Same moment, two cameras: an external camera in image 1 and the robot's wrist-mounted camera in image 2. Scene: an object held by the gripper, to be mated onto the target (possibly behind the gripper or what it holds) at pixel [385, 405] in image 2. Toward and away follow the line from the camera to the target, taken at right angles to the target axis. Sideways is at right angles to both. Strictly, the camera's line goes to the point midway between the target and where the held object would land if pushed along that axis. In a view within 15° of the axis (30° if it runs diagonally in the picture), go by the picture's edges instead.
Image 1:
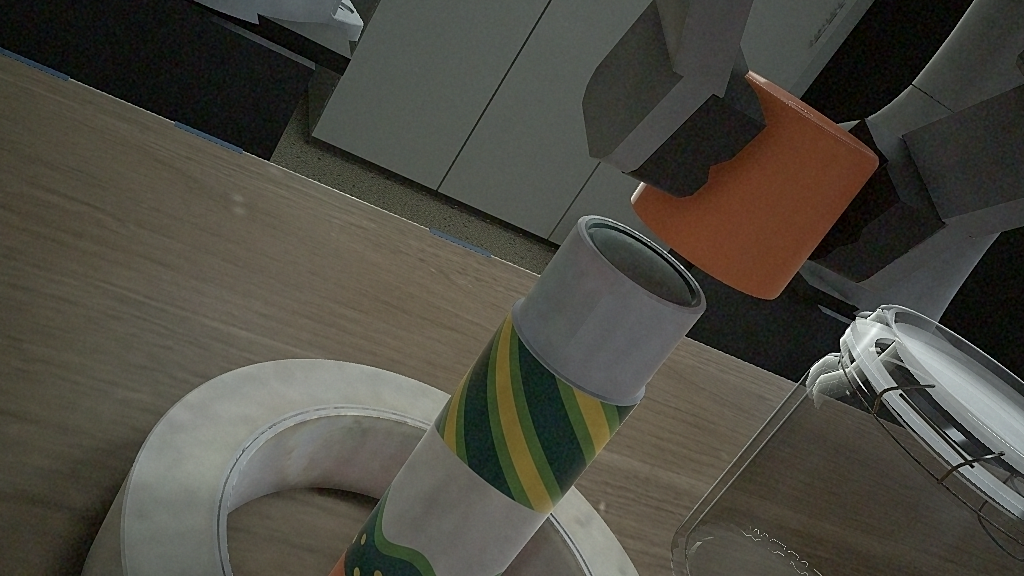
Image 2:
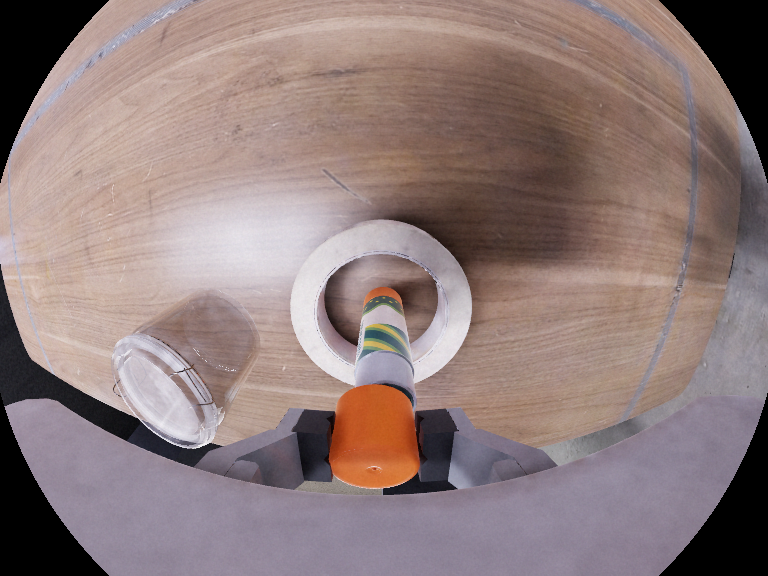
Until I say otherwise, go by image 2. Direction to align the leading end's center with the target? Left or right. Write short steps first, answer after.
Leading end at [374, 411], target at [385, 405]
Gap along the axis ≈ 8.2 mm
Pushed straight on, it lands at [374, 396]
Its miss has a component of 10.4 px left
Scale that way ≈ 2.67 px/mm
Offset = 10.4 / 2.67 = 3.9 mm
Final answer: Right
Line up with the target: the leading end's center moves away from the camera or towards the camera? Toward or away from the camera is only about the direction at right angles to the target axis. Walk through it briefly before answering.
Image 2: leading end at [374, 411], target at [385, 405]
Image 1: leading end at [704, 245], target at [643, 261]
Let g be the gap along the axis, d the offset away from image 2's camera, and s the offset to the right in image 2
s ≈ -3.9 mm
In image 2 it looks 2.3 mm out along the axis: 0.7 g + 0.71 d + 0.02 s = 2.3
In image 1 it looks 7.3 mm out along the axis: 0.96 g + 0.24 d - 0.17 s = 7.3
Solving: g = 8.1 mm, d = -4.6 mm
Final answer: Away
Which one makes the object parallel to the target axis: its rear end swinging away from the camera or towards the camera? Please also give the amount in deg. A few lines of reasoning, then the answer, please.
Leading end at [374, 411]
20 mm back along its center line: [374, 459]
If it were straight, that would be at [373, 457]
The difference has a component of 1.2 px away from the camera
At about 1.81 px/mm, that's 1.2 / 1.81 = 0.7 mm
Its rear end leans asin(0.7 / 20) = 2° that way, so its leading end points towards the camera
Final answer: Towards, 2°
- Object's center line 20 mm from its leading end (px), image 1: [784, 133]
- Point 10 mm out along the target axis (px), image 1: [681, 211]
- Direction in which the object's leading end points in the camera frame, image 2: [-0.02, -0.37, 0.93]
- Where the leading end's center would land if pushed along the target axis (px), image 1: [672, 285]
